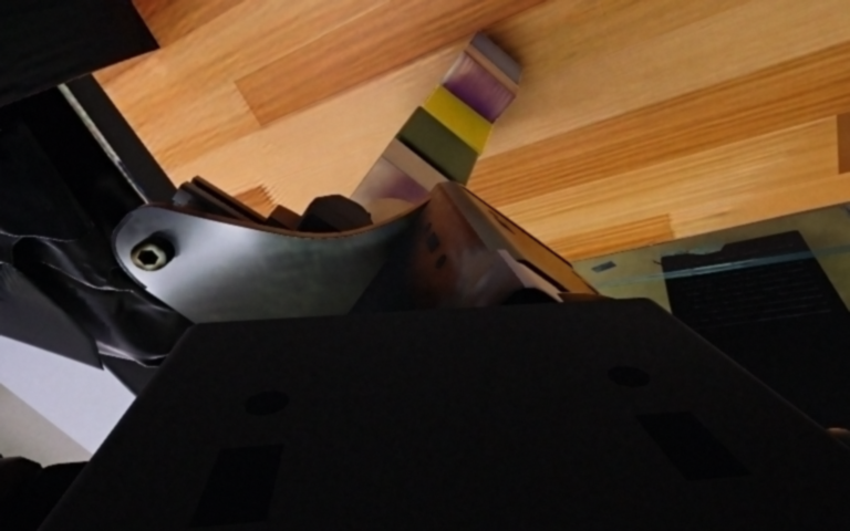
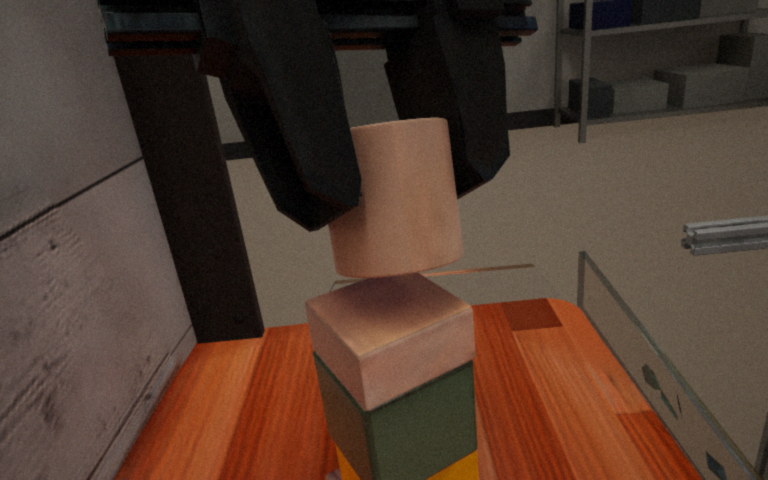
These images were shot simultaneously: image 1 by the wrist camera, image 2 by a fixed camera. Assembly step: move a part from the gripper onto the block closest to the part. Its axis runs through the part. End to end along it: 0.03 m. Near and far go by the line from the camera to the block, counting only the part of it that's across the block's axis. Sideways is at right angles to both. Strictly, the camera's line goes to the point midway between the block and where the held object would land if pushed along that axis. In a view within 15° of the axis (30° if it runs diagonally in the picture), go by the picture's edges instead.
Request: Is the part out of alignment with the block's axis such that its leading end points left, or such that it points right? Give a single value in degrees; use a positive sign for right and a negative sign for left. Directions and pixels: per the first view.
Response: -8

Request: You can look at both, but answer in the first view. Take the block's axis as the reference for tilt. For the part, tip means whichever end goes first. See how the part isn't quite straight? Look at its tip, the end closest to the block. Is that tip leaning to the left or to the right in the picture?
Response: Left

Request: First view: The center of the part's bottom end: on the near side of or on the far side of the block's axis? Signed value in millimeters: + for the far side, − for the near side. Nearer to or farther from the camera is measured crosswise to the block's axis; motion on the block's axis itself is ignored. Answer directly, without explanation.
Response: 3.0

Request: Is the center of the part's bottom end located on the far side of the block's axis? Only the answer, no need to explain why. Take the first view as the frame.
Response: yes

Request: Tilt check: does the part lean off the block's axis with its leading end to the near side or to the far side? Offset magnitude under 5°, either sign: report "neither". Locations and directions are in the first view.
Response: far side

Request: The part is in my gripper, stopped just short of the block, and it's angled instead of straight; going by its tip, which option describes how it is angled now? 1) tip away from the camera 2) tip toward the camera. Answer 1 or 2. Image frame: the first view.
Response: 1

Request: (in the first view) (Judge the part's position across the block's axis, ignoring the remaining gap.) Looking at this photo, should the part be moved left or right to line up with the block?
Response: It should be moved left.

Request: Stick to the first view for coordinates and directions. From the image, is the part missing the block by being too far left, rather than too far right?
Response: No
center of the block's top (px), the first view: (394, 212)
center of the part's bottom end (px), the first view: (390, 240)
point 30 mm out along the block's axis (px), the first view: (364, 265)
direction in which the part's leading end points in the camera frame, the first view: [0.01, -0.47, 0.88]
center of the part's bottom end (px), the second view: (399, 263)
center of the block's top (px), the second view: (384, 302)
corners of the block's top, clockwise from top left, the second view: (302, 299), (405, 262), (475, 306), (357, 356)
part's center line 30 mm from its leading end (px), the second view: (380, 128)
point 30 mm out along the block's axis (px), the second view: (370, 179)
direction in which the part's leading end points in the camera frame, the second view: [0.14, 0.98, 0.13]
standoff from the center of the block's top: 10.0 mm
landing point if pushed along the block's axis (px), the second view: (403, 301)
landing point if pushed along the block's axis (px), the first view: (399, 223)

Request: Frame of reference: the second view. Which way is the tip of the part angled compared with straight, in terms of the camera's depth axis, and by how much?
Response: Toward the camera, 16°

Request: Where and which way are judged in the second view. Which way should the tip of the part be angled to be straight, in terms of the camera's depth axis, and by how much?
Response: Away from the camera, 16°

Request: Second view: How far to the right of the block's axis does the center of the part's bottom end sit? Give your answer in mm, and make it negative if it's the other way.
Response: 4.4

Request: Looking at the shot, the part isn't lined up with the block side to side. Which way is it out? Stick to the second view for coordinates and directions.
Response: Right

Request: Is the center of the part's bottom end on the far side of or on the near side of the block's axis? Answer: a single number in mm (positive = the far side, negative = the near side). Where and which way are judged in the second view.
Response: -0.4
